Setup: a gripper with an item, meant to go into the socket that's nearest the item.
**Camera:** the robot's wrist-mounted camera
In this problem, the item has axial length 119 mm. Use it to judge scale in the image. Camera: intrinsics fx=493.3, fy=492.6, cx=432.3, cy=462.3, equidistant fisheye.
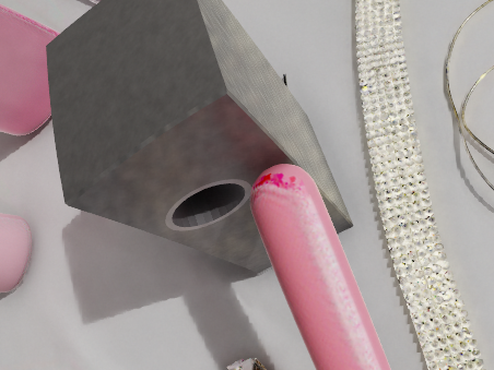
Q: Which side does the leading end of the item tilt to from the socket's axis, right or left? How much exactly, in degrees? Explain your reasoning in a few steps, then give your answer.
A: Leading end at [271, 168]
30 mm back along its center line: [330, 309]
If it were straight, that would be at [325, 307]
The difference has a component of 6.3 px right
At about 5.54 px/mm, that's 6.3 / 5.54 = 1.1 mm
Its back end leans asin(1.1 / 30) = 2° that way, so its leading end points left
Final answer: 2° left

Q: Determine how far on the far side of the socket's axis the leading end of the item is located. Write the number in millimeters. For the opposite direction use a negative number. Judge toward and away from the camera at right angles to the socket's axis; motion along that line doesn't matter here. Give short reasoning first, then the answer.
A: Leading end at [271, 168], socket at [208, 206]
Gap along the axis ≈ 0.9 mm
Pushed straight in, it lands at [270, 164]
Its miss has a component of 15.9 px toward the camera
Scale that way ≈ 2.38 px/mm
Offset = 15.9 / 2.38 = 6.7 mm
Final answer: -6.7

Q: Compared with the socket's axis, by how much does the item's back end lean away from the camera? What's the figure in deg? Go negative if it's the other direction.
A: 12

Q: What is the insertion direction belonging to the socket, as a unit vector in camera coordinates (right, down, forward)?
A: [-0.37, -0.91, -0.16]

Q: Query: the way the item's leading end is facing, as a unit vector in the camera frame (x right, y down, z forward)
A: [-0.35, -0.86, -0.37]

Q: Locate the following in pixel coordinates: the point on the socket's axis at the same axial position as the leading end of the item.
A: [209, 209]
